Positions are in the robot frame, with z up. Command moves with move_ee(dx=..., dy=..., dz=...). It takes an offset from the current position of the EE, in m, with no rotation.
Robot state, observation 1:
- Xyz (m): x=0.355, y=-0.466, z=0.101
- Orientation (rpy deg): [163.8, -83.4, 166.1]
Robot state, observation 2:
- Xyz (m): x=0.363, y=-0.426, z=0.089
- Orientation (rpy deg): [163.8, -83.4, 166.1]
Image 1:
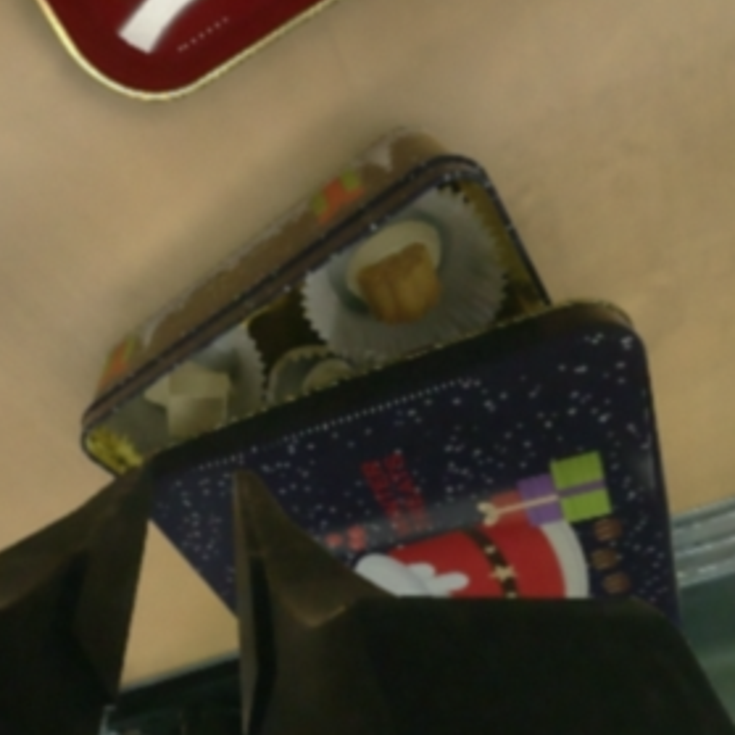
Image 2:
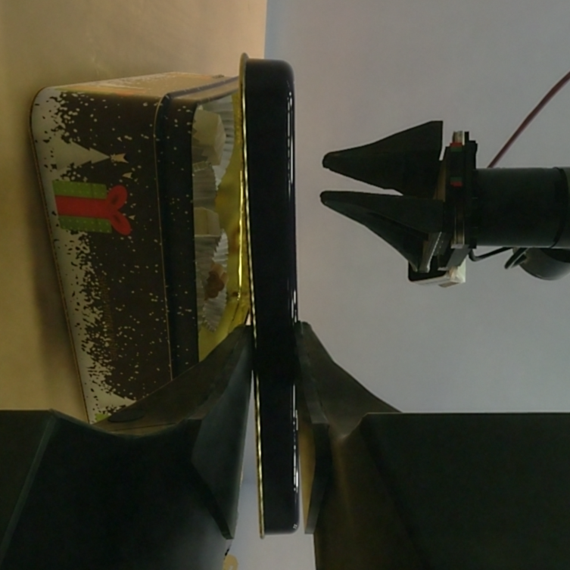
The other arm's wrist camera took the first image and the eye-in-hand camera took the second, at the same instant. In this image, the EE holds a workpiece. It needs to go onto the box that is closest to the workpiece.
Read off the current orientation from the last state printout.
[163.8, -83.4, 166.1]
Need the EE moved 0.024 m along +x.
move_ee(dx=0.024, dy=0.000, dz=0.000)
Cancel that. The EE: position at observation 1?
x=0.355, y=-0.466, z=0.101
